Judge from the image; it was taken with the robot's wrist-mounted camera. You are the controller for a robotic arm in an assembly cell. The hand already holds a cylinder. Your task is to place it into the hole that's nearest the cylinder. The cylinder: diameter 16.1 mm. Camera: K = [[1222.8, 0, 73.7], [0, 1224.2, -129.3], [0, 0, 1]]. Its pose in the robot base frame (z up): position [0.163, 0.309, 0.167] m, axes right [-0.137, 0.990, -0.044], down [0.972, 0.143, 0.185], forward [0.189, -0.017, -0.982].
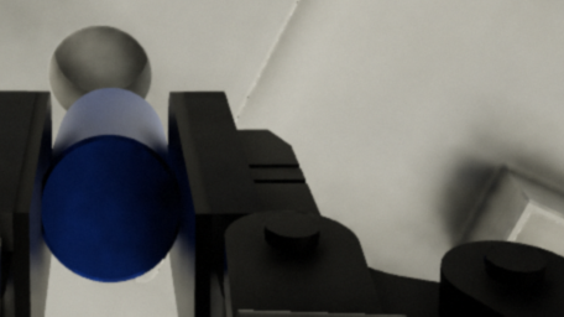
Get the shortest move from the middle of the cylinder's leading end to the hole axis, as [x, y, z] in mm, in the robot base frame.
[-3.1, -2.7, 0.0]
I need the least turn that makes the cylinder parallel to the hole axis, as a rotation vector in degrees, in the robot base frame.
[-2, 14, 0]
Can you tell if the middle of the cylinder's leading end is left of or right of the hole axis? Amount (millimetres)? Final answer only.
Right, 2 mm
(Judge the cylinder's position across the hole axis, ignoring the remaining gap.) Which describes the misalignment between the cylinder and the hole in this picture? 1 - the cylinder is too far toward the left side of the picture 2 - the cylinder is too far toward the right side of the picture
2
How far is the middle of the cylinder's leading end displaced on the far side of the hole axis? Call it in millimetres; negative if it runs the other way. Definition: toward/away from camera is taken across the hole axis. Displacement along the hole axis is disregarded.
3
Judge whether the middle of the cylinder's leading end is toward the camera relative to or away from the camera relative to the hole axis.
Away
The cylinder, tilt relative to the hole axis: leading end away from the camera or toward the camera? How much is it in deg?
Away, 15 degrees
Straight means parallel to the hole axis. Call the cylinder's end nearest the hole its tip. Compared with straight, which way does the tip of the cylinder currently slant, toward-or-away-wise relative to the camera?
Away from the camera
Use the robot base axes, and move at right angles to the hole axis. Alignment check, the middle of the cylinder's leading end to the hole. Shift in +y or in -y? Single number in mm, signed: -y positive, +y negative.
3
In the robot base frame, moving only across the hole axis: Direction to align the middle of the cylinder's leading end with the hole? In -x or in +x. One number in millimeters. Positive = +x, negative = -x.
-3
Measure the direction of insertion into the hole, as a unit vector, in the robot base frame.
[0.00, 0.00, -1.00]
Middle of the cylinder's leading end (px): (111, 141)
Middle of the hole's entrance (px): (99, 74)
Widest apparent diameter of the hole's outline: 102 px
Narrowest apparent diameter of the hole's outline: 95 px
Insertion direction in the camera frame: [0.04, -0.18, 0.98]
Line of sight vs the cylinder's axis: 9 degrees
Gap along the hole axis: 19 mm
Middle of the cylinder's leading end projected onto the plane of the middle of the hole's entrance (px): (113, 94)
